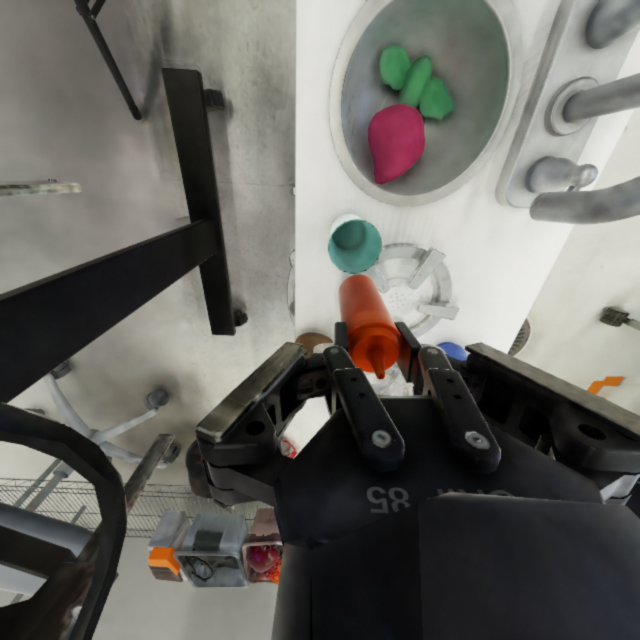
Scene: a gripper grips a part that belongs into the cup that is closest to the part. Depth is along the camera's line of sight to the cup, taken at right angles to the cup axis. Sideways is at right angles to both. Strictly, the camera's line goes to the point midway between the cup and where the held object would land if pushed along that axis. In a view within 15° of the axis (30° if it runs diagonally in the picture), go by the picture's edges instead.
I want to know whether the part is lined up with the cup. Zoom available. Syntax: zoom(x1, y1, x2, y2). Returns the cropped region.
zoom(250, 180, 460, 390)
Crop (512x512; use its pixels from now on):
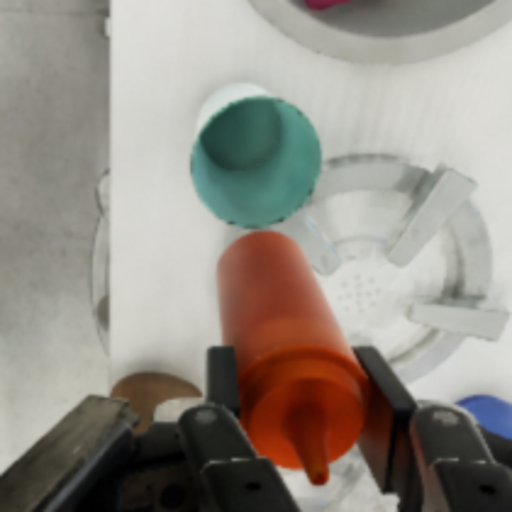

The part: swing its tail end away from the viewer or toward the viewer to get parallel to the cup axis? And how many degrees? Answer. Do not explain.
1° away

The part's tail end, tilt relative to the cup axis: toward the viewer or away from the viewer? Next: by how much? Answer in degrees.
1° toward

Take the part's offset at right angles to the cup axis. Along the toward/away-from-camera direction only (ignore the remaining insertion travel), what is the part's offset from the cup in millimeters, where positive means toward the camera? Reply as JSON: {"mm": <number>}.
{"mm": -32.8}

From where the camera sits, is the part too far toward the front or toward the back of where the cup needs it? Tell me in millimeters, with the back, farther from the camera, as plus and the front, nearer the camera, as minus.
+32.8 mm
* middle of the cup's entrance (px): (255, 165)
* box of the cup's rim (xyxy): [194, 99, 318, 225]
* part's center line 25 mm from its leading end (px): (270, 304)
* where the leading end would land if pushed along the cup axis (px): (256, 255)
